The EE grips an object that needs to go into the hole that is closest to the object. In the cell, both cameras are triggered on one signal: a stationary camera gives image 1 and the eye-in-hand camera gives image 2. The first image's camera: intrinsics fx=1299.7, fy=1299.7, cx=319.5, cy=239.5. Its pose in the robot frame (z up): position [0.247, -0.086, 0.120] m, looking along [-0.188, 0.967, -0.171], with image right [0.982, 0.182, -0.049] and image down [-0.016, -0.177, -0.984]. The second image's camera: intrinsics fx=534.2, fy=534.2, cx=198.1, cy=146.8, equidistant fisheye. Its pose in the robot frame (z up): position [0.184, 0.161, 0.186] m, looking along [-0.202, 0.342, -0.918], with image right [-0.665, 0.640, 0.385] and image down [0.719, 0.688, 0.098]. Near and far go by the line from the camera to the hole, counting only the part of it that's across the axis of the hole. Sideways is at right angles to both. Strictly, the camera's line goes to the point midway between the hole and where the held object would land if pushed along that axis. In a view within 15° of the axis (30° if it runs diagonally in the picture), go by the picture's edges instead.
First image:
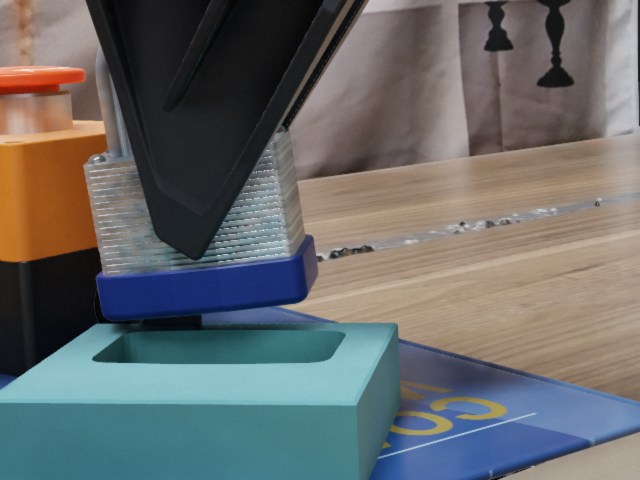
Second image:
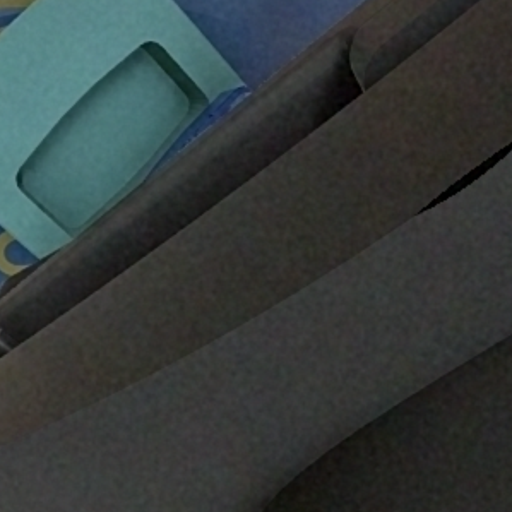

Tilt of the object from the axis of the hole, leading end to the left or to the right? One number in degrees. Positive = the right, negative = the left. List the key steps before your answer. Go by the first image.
Leading end at (213, 300)
10 mm back along its center line: (206, 261)
If it were straight, that would be at (210, 261)
The difference has a component of 3.9 px to the left
At about 4.06 px/mm, that's 3.9 / 4.06 = 1.0 mm
Its rear end leans asin(1.0 / 10) = 6° that way, so its leading end points to the right
Answer: +6

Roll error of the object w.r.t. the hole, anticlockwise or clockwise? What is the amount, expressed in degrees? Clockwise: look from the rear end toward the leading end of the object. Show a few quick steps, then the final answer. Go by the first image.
Across its leading end, its midline runs from (115, 310) to (314, 290)
Matched to the hole, that would run from (116, 309) to (313, 291)
So it's rolled about 2° anticlockwise
Answer: 2° anticlockwise

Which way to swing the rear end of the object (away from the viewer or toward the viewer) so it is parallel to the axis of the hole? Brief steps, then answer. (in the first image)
If it were straight, the object would be seen about 78° from end-on
It's seen about 75° from end-on
Its rear end leans 78 - 75 = 3° toward the viewer, so its leading end points away from the viewer
Answer: away

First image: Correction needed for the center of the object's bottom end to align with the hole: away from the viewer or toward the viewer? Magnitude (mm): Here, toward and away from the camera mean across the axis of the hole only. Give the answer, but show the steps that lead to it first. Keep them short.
The first image: leading end at (213, 300), hole at (221, 346)
The second image: leading end at (199, 181), hole at (116, 141)
Let g be the gap along the axis, d the offset away from the first image's camera, and s the offset to the right in the first image
s ≈ -1.1 mm
In the first image it looks 11.5 mm out along the axis: 0.97 g + 0.25 d = 11.5
In the second image it looks 25.6 mm out along the axis: 0.26 g + 0.96 d - 0.15 s = 25.6
Solving: g = 5.4 mm, d = 25.0 mm
Answer: 25.0 mm toward
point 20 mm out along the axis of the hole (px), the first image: (215, 261)
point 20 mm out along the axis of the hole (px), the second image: (136, 148)
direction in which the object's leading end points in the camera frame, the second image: [-0.39, 0.01, 0.92]
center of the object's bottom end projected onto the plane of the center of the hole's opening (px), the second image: (192, 178)
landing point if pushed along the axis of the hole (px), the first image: (214, 321)

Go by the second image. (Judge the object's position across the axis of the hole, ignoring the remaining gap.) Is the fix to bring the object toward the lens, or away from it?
Toward the lens, 25.1 mm.

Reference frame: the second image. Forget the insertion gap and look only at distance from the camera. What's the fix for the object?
Move it toward the camera.
